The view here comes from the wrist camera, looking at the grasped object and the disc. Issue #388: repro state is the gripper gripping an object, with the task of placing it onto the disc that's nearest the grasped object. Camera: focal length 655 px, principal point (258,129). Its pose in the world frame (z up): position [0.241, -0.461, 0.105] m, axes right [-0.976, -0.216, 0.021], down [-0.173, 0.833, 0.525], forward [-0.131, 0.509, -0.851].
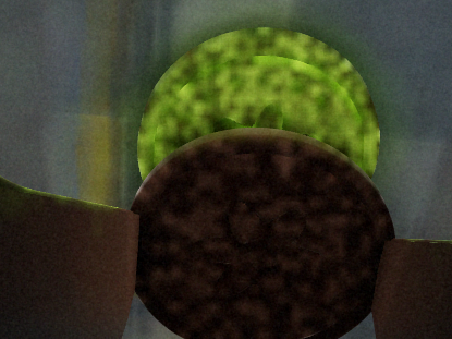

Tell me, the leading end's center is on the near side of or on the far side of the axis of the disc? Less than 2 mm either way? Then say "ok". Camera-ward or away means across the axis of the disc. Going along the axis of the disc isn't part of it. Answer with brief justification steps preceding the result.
Leading end at (259,239), disc at (256,158)
Gap along the axis ≈ 7.7 mm
Pushed straight on, it lands at (258,212)
Its miss has a component of 53.7 px to the far side
Scale that way ≈ 4.31 px/mm
Offset = 53.7 / 4.31 = 12.5 mm
So: Far side

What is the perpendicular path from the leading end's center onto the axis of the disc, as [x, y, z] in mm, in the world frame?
[3.1, -12.1, 0.0]

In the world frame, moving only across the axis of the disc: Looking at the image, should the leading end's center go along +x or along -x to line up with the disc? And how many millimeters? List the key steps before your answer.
Move right ≈ 0.0 mm, along [-0.97, -0.24, 0.00]
Move to the far side ≈ -12.5 mm, along [-0.24, 0.97, 0.00]
x: 0.0 × -0.97 + -12.5 × -0.24 = 3.0 mm
So: +x, 3.0 mm

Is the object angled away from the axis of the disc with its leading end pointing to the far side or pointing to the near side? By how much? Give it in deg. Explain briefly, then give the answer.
If it were straight, the object would be seen about 41° from end-on
It's seen about 30° from end-on
Its tail end leans 41 - 30 = 11° to the near side, so its leading end points to the far side
So: Far side, 11°

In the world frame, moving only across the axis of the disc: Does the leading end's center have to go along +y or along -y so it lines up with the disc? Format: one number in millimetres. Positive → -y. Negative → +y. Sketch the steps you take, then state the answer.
Move right ≈ 0.0 mm, along [-0.97, -0.24, 0.00]
Move to the far side ≈ -12.5 mm, along [-0.24, 0.97, 0.00]
y: 0.0 × -0.24 + -12.5 × 0.97 = -12.1 mm
So: 12.1

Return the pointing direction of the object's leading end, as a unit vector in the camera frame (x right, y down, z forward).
[-0.02, -0.34, 0.94]

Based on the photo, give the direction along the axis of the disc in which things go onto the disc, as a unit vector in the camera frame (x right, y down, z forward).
[-0.02, -0.52, 0.85]

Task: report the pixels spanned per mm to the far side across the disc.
4.5

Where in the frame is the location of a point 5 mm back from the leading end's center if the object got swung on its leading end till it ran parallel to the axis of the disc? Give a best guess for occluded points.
(260,258)
